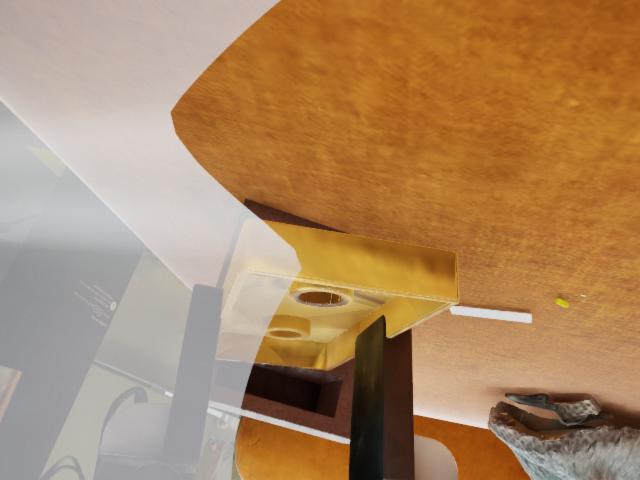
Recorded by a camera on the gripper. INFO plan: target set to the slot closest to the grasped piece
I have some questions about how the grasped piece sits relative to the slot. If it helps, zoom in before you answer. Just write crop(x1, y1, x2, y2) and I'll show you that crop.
crop(180, 200, 460, 480)
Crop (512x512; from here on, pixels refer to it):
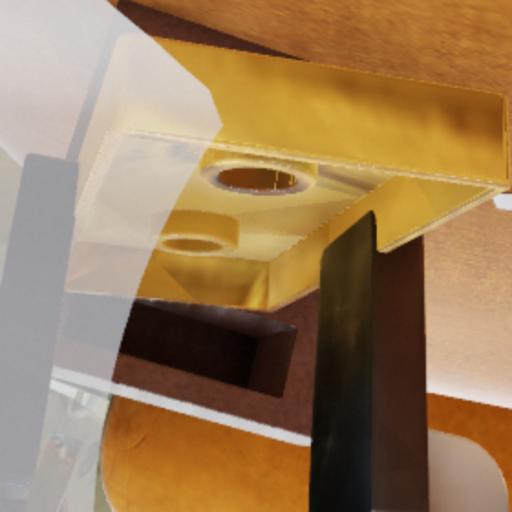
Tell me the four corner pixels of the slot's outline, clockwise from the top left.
(84, 263), (298, 327), (282, 399), (61, 336)
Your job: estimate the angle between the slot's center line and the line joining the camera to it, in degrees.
11.5
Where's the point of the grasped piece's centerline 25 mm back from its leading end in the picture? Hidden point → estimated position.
(192, 244)
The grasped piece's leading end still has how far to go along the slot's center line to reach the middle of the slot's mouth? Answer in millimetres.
Hard to tell when looking along the axis: about 8 to 29 mm. A side view would help.
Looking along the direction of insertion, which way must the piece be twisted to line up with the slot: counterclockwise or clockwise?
clockwise
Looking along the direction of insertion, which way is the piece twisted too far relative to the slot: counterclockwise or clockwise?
counterclockwise
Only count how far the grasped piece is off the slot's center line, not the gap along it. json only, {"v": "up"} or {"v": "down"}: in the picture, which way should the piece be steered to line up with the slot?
{"v": "down"}
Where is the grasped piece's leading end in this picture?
(164, 273)
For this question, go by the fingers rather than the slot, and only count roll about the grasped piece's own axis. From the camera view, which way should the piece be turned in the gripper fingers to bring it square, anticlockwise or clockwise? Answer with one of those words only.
clockwise
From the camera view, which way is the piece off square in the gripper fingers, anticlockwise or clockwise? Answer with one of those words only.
anticlockwise
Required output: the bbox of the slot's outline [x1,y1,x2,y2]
[61, 263, 298, 399]
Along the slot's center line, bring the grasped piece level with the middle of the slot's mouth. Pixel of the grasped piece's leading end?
(145, 288)
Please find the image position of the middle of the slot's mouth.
(183, 331)
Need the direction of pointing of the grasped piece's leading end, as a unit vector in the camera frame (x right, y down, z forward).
[-0.25, 0.36, 0.90]
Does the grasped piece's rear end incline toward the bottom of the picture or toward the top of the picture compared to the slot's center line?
Up
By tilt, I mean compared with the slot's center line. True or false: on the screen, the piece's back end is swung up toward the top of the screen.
True
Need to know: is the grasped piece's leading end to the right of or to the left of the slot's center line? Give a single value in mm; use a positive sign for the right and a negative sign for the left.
-8
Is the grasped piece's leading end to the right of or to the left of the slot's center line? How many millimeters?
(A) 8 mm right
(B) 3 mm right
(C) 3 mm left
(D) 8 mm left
D
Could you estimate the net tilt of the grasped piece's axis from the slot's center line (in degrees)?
2.6
